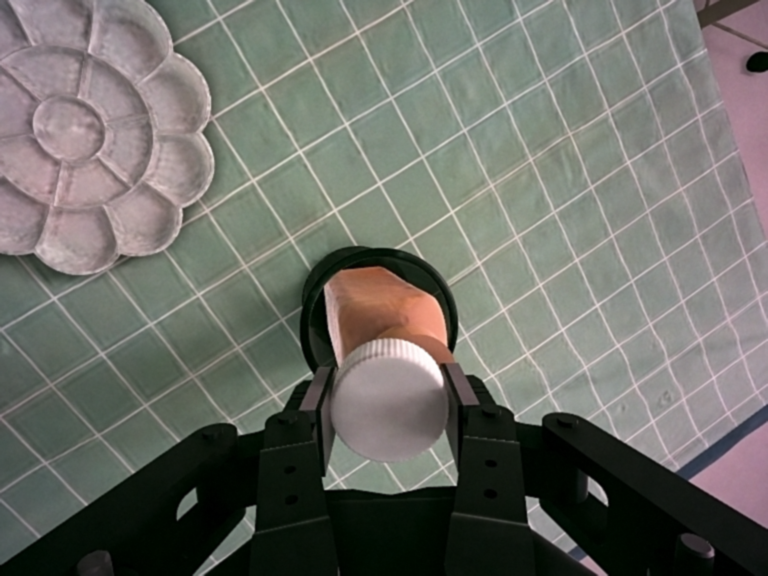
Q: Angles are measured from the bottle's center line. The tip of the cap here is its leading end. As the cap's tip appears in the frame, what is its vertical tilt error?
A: Tip tilted up

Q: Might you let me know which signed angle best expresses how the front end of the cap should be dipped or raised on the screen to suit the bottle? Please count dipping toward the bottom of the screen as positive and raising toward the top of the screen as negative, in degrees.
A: +2°

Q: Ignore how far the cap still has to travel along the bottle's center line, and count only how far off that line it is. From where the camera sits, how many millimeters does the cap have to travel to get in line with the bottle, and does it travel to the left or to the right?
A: 11.8 mm, to the right

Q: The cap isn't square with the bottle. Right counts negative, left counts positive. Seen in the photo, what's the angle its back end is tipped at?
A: 12°

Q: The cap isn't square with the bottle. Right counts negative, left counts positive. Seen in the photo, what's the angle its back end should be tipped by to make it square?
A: -12°

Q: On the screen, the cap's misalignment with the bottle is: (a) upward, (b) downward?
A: (b) downward
